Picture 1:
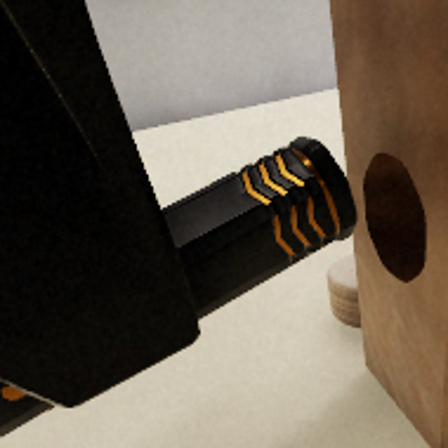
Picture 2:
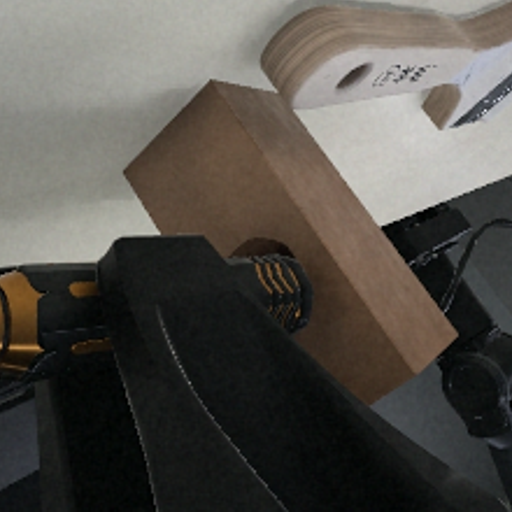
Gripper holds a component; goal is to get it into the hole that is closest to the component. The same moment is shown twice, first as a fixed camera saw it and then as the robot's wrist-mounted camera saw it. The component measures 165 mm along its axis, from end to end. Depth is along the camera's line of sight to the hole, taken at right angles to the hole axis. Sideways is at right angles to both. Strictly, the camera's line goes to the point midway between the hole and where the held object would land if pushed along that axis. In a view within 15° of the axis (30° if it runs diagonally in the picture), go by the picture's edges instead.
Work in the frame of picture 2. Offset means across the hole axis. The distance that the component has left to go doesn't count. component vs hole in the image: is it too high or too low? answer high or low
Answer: low

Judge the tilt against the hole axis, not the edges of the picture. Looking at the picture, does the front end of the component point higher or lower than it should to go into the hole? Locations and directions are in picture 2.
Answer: lower

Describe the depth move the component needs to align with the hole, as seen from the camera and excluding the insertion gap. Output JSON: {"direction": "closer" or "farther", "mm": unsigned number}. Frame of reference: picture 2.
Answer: {"direction": "farther", "mm": 9.1}

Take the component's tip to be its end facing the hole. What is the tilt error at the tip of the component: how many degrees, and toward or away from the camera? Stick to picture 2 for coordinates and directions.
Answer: 10° toward the camera

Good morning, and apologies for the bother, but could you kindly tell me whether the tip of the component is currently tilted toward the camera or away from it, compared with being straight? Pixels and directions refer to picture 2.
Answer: Toward

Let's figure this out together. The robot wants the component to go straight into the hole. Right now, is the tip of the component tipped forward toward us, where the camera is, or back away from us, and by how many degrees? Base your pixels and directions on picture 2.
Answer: Forward toward us, 10 degrees.
